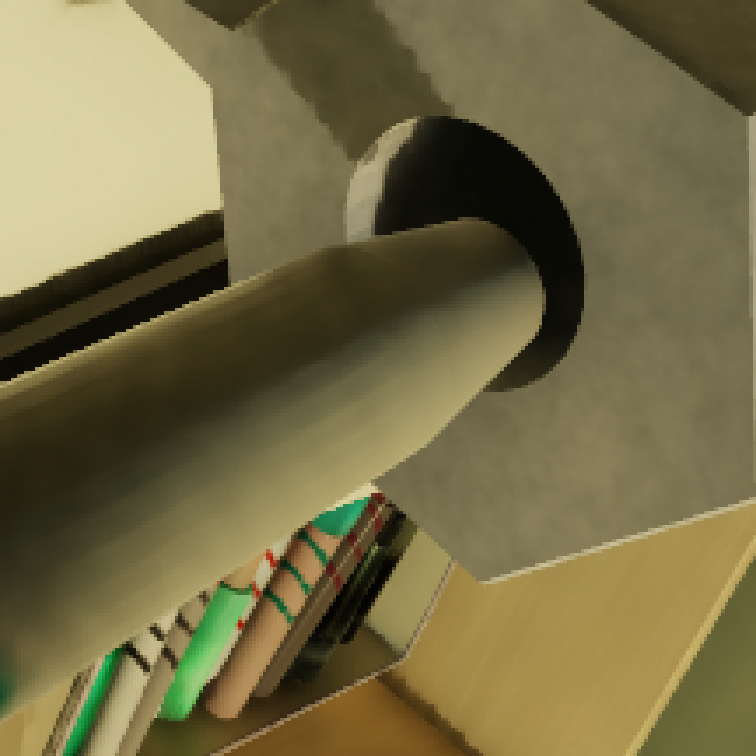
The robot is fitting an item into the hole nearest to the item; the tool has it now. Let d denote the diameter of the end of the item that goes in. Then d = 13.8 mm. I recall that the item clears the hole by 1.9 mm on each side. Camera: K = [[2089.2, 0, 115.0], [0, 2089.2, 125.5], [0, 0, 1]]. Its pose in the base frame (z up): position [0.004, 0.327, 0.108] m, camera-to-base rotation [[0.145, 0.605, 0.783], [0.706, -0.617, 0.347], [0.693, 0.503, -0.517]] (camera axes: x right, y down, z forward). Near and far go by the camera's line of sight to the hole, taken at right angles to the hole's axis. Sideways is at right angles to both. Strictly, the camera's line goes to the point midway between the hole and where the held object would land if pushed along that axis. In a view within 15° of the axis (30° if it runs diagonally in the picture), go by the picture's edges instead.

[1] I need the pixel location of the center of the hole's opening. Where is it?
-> (459, 255)
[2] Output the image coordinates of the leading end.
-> (487, 284)
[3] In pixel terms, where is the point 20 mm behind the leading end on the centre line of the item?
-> (266, 402)
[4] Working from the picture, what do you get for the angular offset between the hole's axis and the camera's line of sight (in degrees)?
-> 41
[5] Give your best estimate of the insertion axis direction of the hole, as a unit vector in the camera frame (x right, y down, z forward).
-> [0.69, -0.26, 0.67]
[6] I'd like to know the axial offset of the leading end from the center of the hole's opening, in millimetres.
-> 1.8
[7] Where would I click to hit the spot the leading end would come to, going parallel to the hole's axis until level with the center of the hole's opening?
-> (504, 275)
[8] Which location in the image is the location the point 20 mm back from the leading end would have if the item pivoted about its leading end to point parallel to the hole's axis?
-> (271, 403)
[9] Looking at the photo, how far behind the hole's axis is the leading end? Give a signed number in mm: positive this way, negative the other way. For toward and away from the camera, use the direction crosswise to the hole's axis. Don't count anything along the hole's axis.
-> -2.3
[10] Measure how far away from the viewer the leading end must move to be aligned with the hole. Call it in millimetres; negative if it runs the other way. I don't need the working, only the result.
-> +2.3
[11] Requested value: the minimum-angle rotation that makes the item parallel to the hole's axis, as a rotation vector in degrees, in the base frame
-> [-1, 0, 0]
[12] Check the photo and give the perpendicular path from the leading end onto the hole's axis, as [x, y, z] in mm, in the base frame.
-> [0.6, -0.3, -3.2]
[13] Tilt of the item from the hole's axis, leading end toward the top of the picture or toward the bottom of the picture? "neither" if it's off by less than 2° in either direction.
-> neither
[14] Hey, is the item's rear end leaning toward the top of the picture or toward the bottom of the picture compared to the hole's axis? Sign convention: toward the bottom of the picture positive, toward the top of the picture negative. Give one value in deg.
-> 0
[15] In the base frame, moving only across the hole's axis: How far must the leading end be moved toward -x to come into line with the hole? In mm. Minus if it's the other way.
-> -0.6
